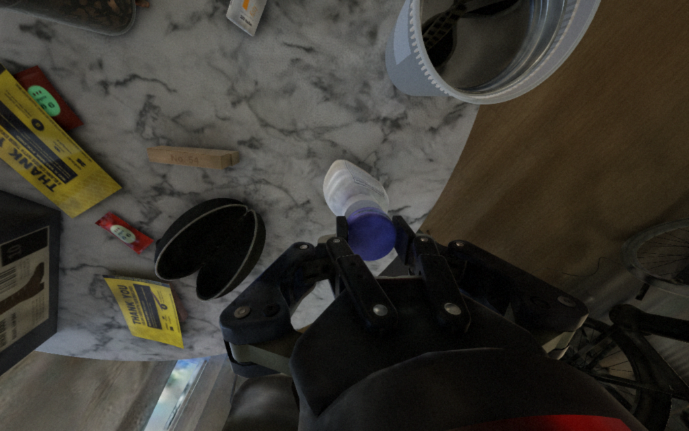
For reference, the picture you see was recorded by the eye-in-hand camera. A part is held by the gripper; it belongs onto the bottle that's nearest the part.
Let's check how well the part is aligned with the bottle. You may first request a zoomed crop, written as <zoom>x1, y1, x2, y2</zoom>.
<zoom>320, 170, 420, 270</zoom>
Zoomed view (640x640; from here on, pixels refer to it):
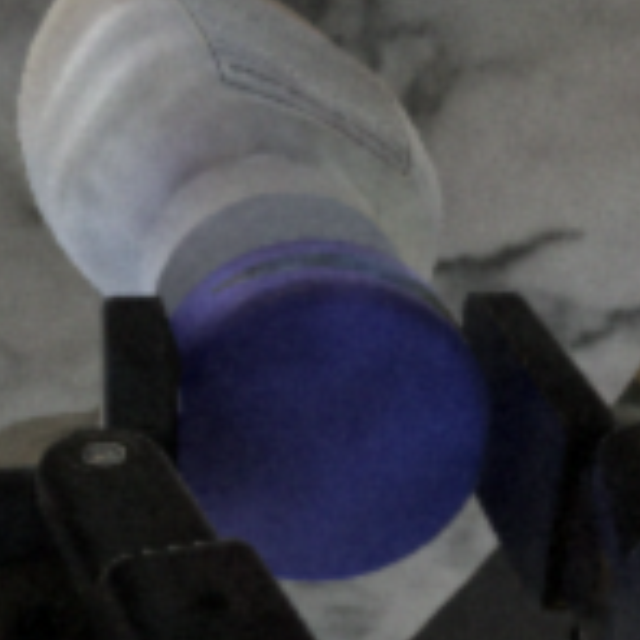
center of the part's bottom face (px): [307, 386]
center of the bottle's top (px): [282, 313]
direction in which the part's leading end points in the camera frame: [-0.06, -0.41, 0.91]
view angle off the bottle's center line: 26.7°
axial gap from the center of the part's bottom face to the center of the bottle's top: 18 mm
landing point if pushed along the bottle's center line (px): [285, 323]
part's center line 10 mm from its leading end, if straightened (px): [321, 426]
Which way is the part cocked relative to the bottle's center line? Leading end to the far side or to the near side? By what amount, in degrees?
0.4° to the far side
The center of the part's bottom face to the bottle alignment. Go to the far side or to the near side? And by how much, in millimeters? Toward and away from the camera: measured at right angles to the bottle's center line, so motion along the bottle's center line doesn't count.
2 mm to the near side
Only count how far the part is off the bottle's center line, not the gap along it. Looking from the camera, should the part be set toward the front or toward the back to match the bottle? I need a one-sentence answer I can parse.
It should be set toward the front.
